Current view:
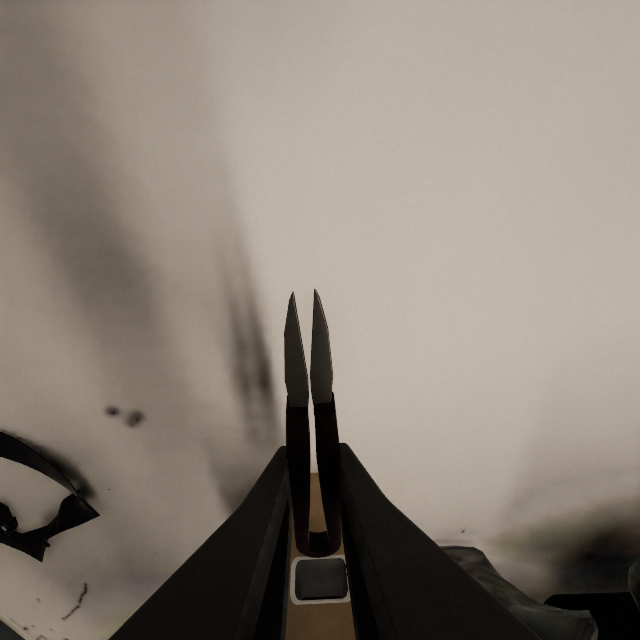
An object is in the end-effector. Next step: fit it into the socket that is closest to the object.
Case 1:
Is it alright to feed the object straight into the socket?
No. Move the object 1.9 mm away from the camera. Then guide it straight in.
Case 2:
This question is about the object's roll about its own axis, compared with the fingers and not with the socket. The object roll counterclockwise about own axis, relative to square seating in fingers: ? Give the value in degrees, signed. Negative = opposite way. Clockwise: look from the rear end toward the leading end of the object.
0
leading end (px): (319, 547)
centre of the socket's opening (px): (321, 578)
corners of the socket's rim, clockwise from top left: (295, 560), (345, 557), (348, 598), (294, 600)
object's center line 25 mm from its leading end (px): (316, 509)
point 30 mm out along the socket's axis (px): (319, 539)
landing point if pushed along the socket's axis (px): (320, 583)
